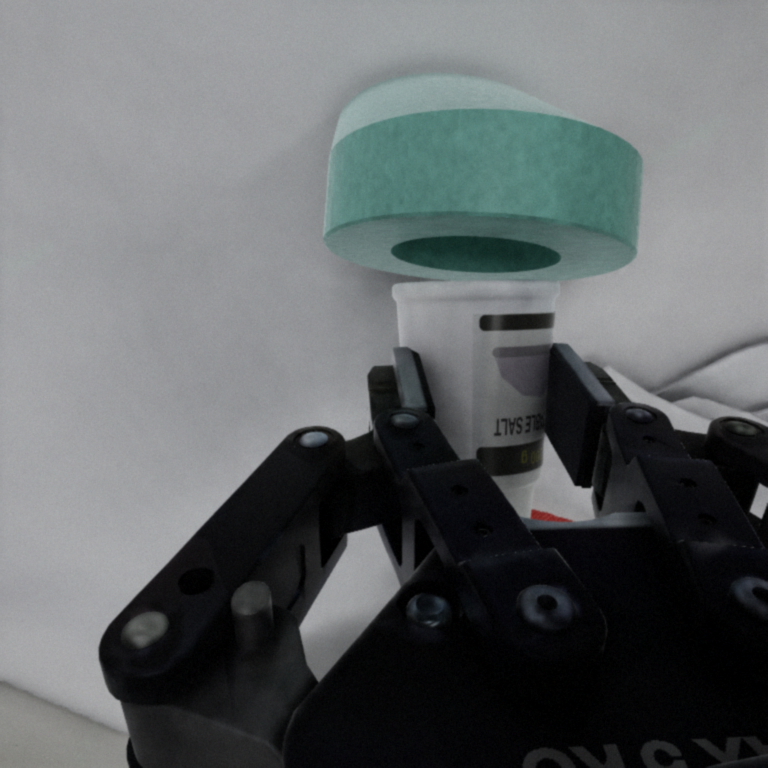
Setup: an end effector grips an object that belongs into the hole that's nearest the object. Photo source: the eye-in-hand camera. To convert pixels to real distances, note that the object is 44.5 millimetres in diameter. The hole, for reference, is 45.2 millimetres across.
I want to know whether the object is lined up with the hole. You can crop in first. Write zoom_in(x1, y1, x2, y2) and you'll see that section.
zoom_in(300, 160, 670, 530)
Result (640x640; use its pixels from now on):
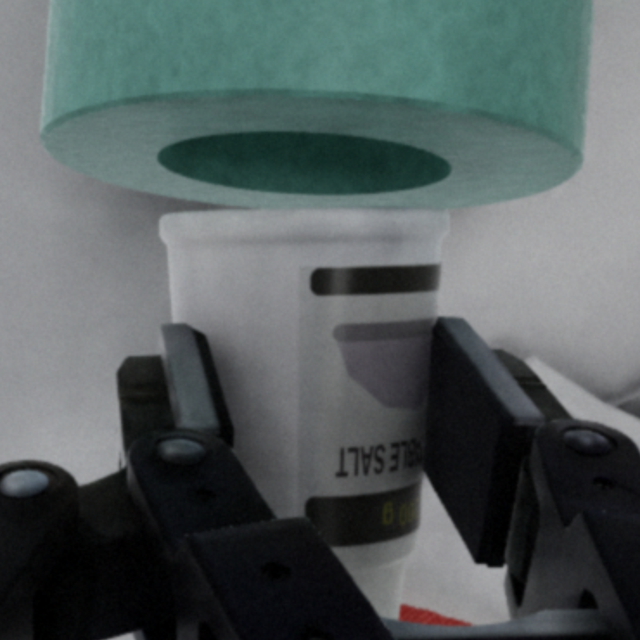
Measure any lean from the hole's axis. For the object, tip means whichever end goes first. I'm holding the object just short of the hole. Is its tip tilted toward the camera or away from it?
Toward the camera.
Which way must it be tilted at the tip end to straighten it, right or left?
right
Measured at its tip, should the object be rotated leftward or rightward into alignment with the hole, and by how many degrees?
Rightward, 3°
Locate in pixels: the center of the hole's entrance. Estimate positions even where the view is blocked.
(301, 167)
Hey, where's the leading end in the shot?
(302, 208)
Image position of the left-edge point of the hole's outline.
(156, 160)
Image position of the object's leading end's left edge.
(160, 209)
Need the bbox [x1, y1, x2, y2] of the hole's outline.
[157, 131, 451, 194]
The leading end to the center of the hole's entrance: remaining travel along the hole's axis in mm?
6.4 mm
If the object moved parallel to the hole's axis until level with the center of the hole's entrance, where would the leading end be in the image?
(305, 167)
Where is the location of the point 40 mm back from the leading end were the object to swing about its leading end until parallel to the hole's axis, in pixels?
(282, 465)
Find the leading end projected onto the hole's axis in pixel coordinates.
(298, 208)
